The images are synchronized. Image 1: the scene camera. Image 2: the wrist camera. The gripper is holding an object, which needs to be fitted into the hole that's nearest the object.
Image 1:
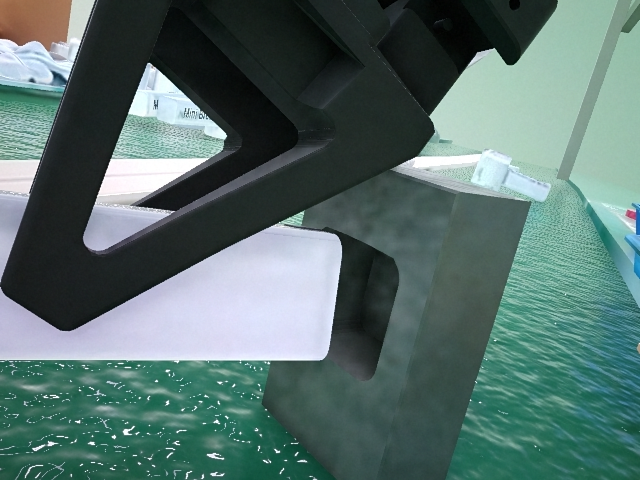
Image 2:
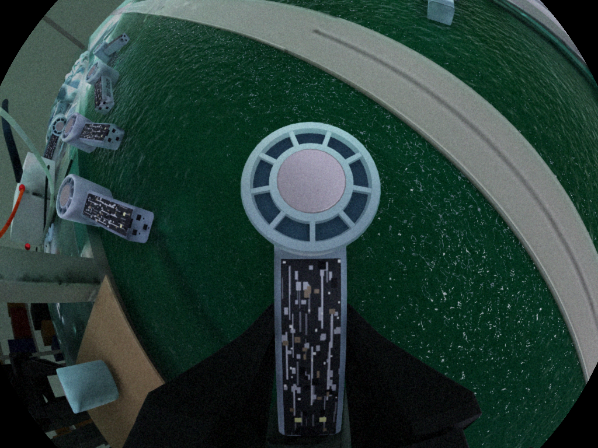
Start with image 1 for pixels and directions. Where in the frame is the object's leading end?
[307, 288]
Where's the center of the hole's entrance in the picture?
[342, 300]
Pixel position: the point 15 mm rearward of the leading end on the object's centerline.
[252, 284]
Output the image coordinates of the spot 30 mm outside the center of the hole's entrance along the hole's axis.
[242, 305]
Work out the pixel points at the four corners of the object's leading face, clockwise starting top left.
[290, 223], [345, 233], [327, 365], [275, 332]
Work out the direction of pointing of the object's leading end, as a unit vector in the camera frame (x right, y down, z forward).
[0.88, 0.10, 0.46]
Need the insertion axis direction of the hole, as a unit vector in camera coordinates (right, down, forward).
[0.77, 0.03, 0.64]
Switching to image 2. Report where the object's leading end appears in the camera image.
[309, 419]
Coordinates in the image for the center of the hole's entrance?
[300, 427]
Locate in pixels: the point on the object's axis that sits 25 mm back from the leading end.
[309, 383]
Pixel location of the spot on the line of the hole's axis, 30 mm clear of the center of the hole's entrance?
[287, 386]
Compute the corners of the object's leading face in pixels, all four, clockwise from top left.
[282, 404], [334, 403], [342, 434], [277, 436]
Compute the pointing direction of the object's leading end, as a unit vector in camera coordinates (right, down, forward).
[0.01, 0.98, -0.18]
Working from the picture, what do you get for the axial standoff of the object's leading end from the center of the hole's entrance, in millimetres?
6.9
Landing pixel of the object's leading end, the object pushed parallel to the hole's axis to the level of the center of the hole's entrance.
[311, 427]
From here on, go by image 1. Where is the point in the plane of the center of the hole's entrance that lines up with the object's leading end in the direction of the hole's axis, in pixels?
[327, 287]
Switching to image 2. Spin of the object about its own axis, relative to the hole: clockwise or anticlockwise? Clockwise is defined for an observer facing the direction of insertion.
anticlockwise
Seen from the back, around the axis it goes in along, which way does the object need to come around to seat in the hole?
Clockwise
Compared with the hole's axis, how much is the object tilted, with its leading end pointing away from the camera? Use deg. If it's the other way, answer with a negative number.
4.4
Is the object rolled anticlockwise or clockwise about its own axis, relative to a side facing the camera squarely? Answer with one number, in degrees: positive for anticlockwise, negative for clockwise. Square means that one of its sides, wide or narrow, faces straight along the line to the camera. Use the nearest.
1.9
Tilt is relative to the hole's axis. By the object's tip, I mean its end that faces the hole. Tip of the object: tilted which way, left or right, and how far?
11.8° to the left
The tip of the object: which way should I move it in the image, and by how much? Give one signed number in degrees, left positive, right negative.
-11.8°
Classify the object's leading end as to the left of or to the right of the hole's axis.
right
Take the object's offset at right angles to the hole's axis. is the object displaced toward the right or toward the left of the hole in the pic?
toward the right
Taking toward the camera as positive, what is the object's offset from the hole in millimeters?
3.1 mm
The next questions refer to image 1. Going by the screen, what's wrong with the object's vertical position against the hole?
It's high
